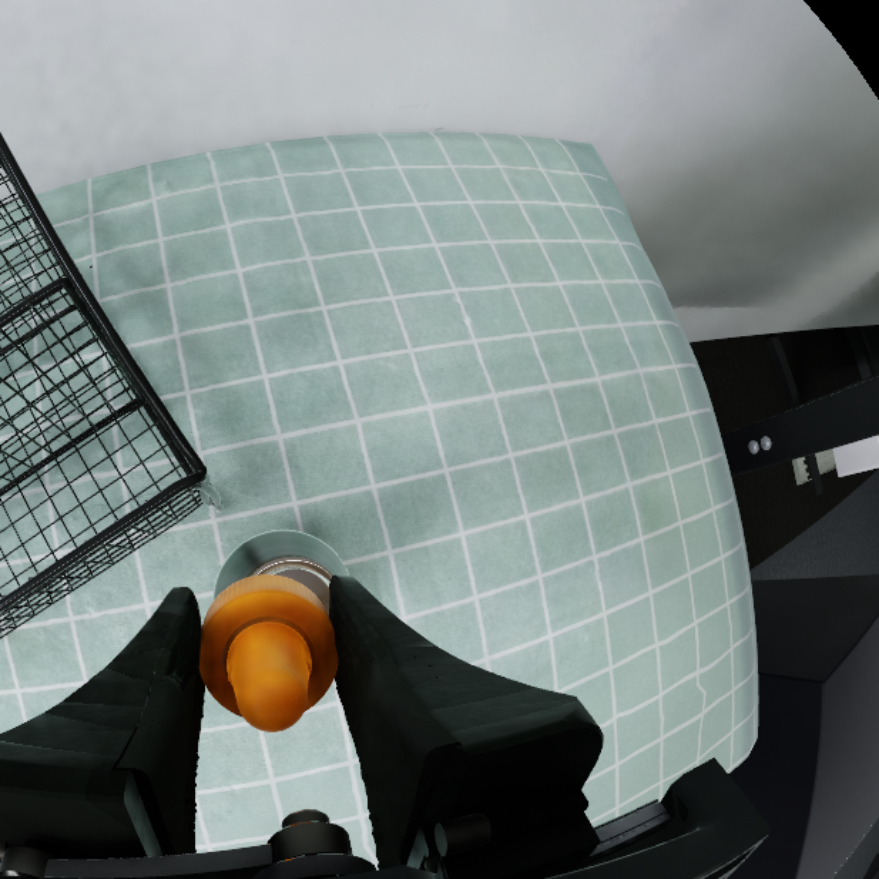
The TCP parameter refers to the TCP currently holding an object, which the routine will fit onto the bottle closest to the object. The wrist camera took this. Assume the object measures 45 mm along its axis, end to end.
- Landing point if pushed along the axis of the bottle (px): (265, 626)
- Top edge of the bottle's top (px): (293, 567)
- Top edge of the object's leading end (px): (266, 573)
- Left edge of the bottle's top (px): (248, 611)
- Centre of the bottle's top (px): (293, 611)
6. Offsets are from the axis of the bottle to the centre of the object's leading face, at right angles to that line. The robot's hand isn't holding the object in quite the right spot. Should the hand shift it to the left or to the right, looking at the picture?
It should shift it to the right.
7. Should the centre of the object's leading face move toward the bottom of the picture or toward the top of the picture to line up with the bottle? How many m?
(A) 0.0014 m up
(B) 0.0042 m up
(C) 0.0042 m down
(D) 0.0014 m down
B
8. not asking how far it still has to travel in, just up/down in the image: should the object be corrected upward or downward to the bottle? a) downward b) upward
b
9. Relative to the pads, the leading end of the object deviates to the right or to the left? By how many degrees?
Right, 1 degree
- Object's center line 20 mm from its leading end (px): (269, 663)
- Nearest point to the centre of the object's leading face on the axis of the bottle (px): (299, 620)
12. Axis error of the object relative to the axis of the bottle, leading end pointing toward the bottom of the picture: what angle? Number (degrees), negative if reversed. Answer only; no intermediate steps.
-8
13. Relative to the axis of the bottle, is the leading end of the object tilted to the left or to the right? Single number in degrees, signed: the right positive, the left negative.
0
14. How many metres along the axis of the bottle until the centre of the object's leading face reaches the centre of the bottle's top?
Can't tell exactly when looking along the axis: about 0.0150 to 0.0310 m. A look from the side would settle it.
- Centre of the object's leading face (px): (266, 637)
